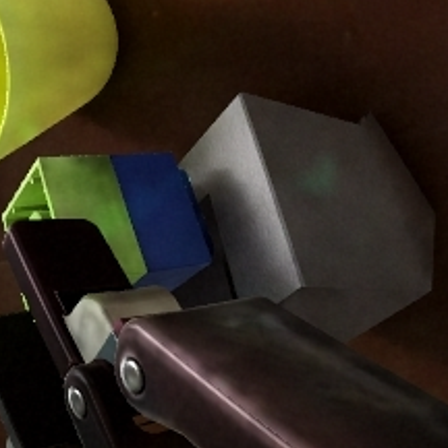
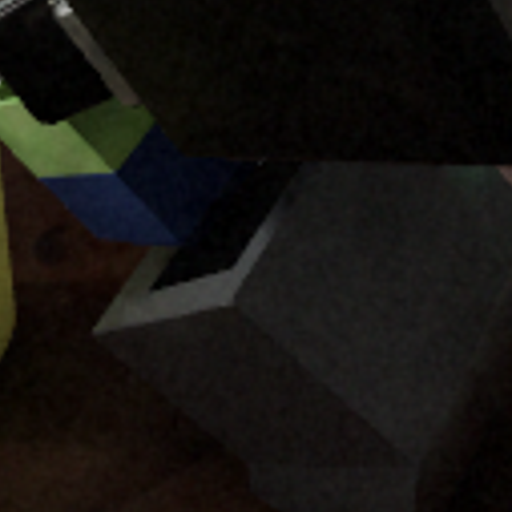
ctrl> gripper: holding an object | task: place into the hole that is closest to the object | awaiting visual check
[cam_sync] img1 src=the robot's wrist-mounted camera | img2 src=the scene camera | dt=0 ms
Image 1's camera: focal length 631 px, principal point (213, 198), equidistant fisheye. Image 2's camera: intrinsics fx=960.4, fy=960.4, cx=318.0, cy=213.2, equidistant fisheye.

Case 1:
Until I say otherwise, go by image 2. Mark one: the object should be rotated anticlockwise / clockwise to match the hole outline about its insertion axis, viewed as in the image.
anticlockwise
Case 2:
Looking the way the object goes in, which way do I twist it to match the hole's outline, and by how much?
Counterclockwise, 5°
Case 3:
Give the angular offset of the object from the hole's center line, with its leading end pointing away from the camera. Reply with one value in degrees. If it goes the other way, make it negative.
+11
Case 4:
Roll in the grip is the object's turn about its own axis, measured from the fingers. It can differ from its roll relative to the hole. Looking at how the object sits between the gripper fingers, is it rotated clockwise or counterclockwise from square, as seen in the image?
Clockwise
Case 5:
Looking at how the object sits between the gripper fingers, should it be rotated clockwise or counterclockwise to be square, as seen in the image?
Counterclockwise
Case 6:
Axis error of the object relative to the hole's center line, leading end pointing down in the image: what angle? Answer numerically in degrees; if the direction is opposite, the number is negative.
+4
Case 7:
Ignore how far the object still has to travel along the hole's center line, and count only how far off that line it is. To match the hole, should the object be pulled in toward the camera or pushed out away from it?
Pulled in
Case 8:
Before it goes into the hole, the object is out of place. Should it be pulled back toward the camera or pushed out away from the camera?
Pulled back
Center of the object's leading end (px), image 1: (176, 229)
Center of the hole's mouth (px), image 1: (191, 273)
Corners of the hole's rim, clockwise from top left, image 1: (208, 192), (238, 301), (174, 349), (153, 250)
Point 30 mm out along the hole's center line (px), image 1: (92, 266)
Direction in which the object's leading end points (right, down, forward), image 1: [0.78, -0.07, 0.62]
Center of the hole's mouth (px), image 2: (230, 217)
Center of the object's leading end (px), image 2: (195, 197)
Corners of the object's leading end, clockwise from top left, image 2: (194, 152), (270, 147), (198, 249), (125, 245)
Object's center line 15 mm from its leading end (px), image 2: (149, 146)
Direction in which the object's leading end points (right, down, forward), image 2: [0.55, 0.66, 0.51]
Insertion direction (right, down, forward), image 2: [0.67, 0.66, 0.34]
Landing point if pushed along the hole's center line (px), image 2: (212, 212)
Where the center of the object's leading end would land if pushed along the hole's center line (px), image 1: (190, 230)
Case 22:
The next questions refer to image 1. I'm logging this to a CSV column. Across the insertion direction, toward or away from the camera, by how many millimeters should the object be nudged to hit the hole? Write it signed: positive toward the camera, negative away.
2.1
